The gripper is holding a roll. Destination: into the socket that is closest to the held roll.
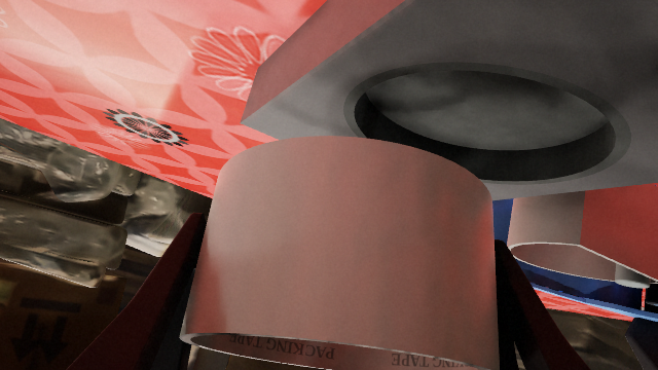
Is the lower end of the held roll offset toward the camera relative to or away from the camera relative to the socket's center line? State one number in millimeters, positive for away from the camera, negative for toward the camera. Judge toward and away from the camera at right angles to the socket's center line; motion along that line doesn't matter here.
-17.4

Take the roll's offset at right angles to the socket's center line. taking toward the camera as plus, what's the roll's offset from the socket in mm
+17.4 mm

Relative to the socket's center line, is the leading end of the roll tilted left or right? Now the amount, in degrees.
9° left

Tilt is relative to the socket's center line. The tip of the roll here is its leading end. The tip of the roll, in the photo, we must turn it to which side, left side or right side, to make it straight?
right

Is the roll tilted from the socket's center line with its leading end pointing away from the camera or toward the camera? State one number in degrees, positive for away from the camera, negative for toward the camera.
9

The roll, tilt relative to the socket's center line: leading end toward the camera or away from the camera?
away

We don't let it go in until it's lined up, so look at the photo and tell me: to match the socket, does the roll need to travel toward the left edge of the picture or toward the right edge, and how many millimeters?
Toward the right edge, 34.0 mm

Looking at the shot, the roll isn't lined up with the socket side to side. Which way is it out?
Left
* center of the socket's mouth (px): (472, 137)
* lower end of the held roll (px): (351, 206)
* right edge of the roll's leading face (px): (488, 217)
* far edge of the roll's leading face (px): (357, 248)
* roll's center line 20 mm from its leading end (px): (345, 269)
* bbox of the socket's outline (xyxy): [354, 70, 615, 181]
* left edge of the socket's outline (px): (354, 115)
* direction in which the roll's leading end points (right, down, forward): [0.11, -0.90, 0.43]
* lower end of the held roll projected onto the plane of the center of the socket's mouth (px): (378, 98)
